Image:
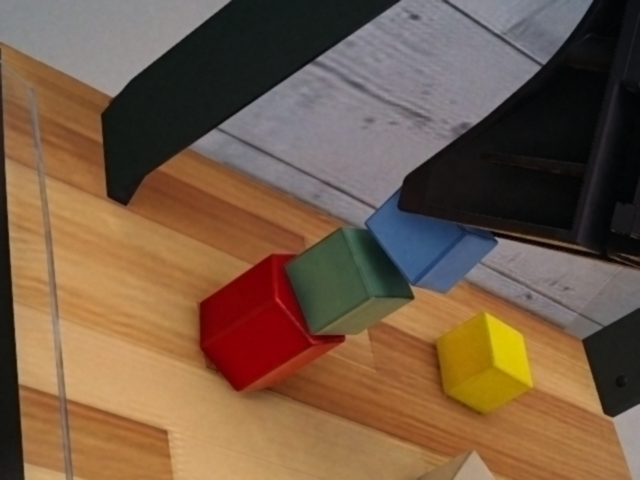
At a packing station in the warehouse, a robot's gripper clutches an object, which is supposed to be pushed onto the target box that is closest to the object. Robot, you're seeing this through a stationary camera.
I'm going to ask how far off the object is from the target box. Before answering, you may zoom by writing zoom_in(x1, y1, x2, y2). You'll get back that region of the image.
zoom_in(310, 170, 470, 330)
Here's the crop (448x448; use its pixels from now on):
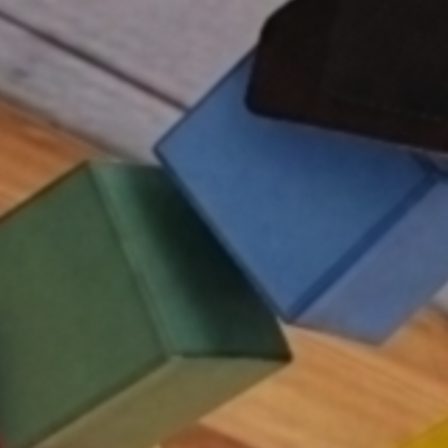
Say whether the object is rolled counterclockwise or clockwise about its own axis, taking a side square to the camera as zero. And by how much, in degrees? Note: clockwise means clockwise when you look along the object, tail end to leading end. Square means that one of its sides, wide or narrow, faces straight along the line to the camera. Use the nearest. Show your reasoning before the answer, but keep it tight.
Across its leading end, its midline runs from [197, 163] to [332, 339]
Square to the camera, that would run from [181, 164] to [347, 337]
So it's rolled about 23° clockwise
=> clockwise, 23°
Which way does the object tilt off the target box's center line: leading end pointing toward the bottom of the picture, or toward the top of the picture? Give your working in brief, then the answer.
Leading end at [264, 250]
10 mm back along its center line: [319, 197]
If it were straight, that would be at [323, 212]
The difference has a component of 15.1 px toward the top of the picture
At about 7.92 px/mm, that's 15.1 / 7.92 = 1.9 mm
Its tail end leans asin(1.9 / 10) = 11° that way, so its leading end points toward the bottom of the picture
=> down
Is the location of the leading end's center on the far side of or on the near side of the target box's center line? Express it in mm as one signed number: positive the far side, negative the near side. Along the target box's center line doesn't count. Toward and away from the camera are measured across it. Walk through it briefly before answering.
Leading end at [264, 250], target box at [194, 259]
Gap along the axis ≈ 7.5 mm
Pushed straight on, it lands at [220, 278]
Its miss has a component of 11.5 px to the far side
Scale that way ≈ 3.73 px/mm
Offset = 11.5 / 3.73 = 3.1 mm
=> 3.1
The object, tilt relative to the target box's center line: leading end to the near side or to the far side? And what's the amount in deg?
near side, 12°
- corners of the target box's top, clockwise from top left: [86, 153], [215, 166], [300, 361], [172, 357]
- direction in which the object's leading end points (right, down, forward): [-0.68, 0.67, 0.29]
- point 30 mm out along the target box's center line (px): [373, 144]
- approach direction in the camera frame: [-0.72, 0.48, 0.50]
